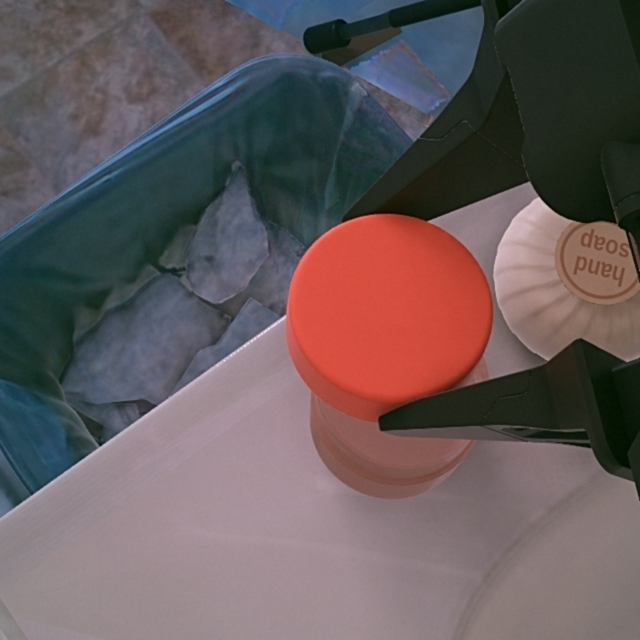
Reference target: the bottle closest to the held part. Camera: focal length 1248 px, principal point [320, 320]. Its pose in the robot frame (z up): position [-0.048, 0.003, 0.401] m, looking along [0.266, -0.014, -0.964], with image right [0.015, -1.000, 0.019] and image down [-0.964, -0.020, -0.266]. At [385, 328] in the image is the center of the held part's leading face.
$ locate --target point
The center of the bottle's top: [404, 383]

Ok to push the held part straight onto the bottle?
Not yet. Swing the held part's top 7 deg toward the bottom of the picture, pivoting on its leading end. Shift the held part 5.7 mm to the right and 14.3 mm toward the bottom of the picture. Then guide it straight on.

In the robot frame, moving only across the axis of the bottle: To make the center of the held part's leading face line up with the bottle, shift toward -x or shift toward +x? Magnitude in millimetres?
-x, 14.2 mm

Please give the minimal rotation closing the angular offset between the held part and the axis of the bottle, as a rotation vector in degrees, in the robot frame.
[-2, -7, 0]

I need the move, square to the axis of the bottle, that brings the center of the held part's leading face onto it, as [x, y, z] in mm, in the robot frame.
[-14.2, -5.9, 0.0]

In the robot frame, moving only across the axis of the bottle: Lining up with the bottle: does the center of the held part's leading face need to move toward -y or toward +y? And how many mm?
-y, 5.9 mm
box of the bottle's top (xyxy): [318, 301, 489, 468]
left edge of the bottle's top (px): [318, 383]
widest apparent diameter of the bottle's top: 173 px
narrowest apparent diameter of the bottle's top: 165 px
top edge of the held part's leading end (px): [382, 239]
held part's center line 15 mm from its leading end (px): [390, 307]
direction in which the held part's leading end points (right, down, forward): [-0.05, 0.38, 0.92]
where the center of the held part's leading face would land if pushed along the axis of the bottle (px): [383, 334]
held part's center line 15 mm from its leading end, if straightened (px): [388, 314]
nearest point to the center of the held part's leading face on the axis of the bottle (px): [406, 378]
